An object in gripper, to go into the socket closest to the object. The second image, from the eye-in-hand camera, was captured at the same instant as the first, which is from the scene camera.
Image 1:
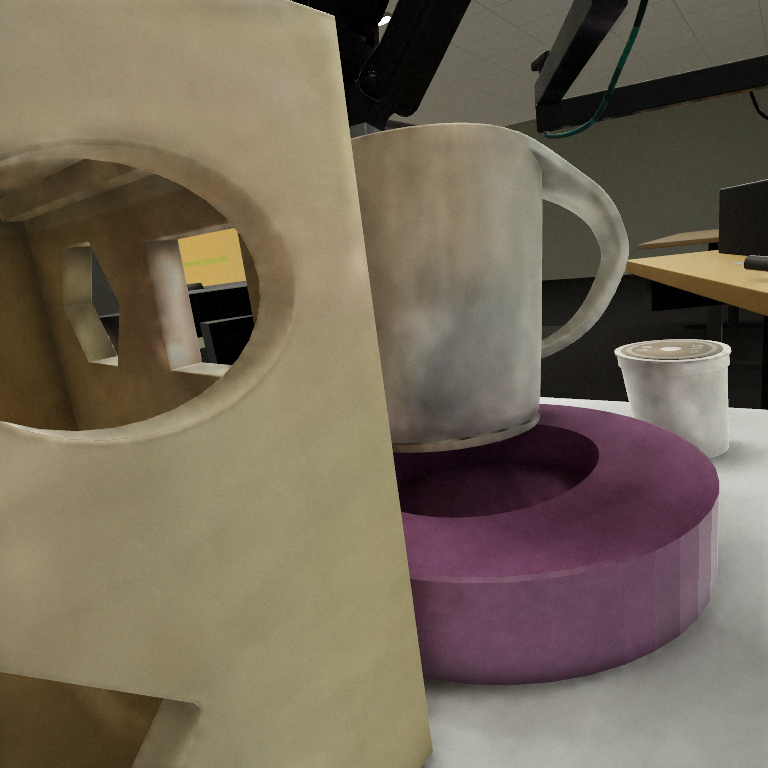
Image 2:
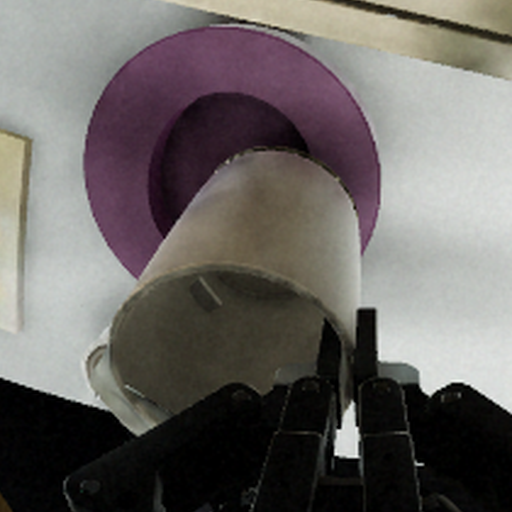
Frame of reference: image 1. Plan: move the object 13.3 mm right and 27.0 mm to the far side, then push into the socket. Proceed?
No. That move goes the wrong way. Tilt the object's tail end 5 deg to the near side, pivoting on its leading end. Shift the object 13.3 mm right and 27.0 mm to the near side. Then slide it straight in.

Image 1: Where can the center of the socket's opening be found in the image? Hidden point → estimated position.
[480, 461]

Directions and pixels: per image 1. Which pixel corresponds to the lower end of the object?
[441, 425]

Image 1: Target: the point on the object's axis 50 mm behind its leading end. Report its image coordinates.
[433, 299]

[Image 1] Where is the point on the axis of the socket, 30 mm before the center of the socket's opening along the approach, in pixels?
[473, 378]

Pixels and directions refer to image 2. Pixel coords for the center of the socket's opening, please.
[223, 183]

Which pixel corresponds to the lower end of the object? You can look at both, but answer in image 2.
[270, 230]

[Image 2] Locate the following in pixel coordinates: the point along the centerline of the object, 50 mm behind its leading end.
[250, 286]

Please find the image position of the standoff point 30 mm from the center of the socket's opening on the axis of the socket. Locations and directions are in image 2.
[206, 203]

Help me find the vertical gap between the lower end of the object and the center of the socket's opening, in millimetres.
5.6 mm

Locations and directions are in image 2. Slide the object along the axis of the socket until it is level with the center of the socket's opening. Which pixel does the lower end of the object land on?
[272, 226]

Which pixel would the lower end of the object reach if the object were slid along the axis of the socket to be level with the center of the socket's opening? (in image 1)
[442, 438]
